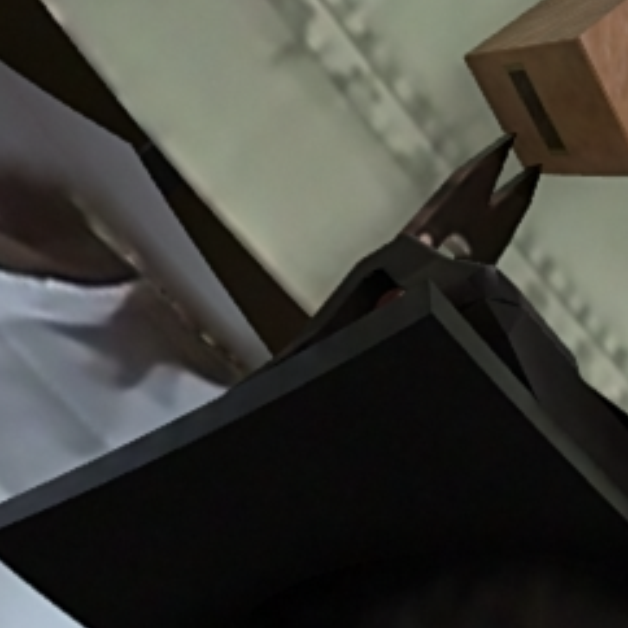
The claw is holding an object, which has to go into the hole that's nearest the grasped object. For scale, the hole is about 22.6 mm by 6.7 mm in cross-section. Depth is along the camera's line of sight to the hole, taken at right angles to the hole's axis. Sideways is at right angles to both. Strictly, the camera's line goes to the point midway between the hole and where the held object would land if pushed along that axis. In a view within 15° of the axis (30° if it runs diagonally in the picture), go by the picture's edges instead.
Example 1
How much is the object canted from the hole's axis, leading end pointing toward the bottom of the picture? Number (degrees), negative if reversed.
-12
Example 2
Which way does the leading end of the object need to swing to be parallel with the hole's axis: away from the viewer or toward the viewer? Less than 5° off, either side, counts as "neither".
neither
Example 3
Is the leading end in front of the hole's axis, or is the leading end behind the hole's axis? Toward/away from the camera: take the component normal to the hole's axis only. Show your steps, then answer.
Leading end at (524, 149), hole at (536, 110)
Gap along the axis ≈ 2.8 mm
Pushed straight in, it lands at (531, 143)
Its miss has a component of 24.7 px away from the viewer
Scale that way ≈ 2.1 px/mm
Offset = 24.7 / 2.1 = 11.8 mm
Answer: behind
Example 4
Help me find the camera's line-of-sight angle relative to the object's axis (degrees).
58
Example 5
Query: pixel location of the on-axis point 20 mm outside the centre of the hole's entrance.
(478, 157)
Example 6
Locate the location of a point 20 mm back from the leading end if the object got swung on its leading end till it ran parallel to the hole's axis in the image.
(467, 195)
